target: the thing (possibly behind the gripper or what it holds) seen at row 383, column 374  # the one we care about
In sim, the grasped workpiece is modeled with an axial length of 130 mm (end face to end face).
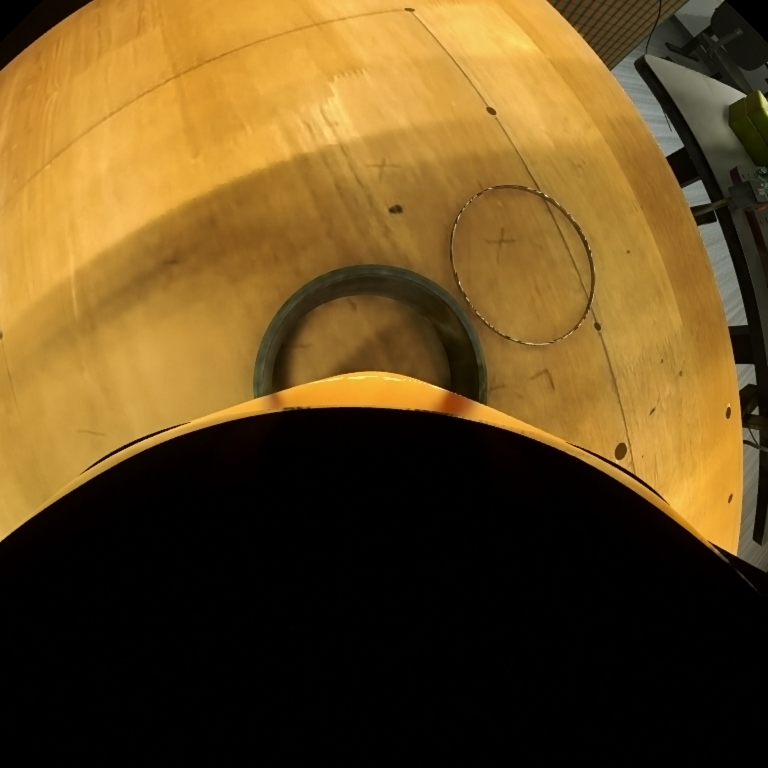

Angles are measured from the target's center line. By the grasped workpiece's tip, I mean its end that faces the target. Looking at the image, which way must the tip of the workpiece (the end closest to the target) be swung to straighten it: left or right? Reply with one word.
left
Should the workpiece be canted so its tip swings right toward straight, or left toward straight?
Left
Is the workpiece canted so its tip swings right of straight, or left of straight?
Right
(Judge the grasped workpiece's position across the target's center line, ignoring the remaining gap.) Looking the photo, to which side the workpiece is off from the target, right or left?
Left
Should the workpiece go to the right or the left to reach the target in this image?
The right
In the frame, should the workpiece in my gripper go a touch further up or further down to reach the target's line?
up
